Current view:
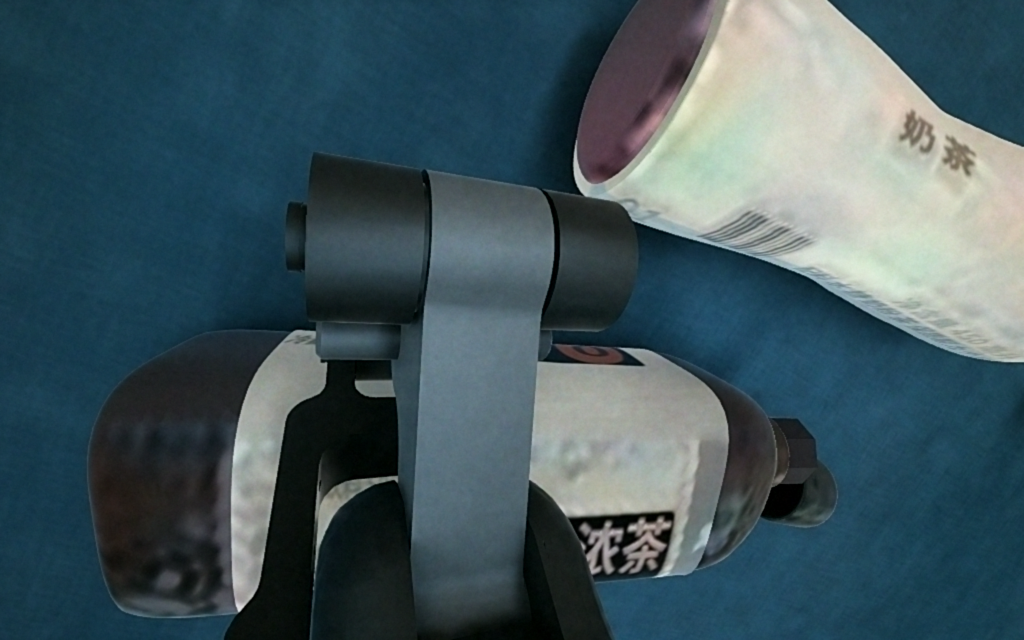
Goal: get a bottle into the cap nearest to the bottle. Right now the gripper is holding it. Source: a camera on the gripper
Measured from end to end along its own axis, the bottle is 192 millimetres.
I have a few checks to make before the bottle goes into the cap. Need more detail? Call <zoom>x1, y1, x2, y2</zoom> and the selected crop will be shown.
<zoom>550, 190, 960, 600</zoom>
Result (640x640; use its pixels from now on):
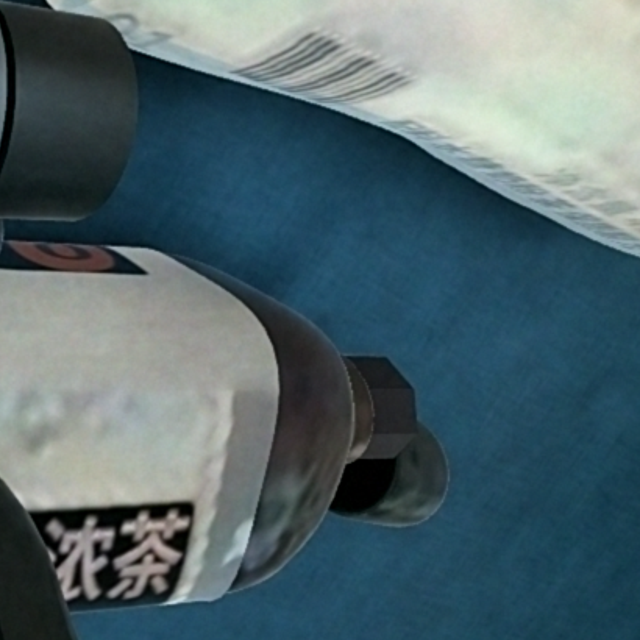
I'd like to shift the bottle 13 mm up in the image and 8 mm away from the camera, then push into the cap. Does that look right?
Not yet. That move goes the wrong way. Tilt the bottle's back end 14° up in the image and 6° towards the camera, pivoting on its leading end. Shift the bottle 13 mm down in the image and 8 mm away from the camera. Then slide it straight in.
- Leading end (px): (372, 403)
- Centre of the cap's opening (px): (343, 453)
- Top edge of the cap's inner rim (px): (352, 401)
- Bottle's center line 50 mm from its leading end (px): (176, 405)
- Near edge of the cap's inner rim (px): (393, 470)
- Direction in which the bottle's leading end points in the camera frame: [0.97, 0.06, 0.24]
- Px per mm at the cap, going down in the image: 4.3
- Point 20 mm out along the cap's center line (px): (280, 436)
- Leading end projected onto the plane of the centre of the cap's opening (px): (386, 408)
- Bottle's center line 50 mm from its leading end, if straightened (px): (199, 351)
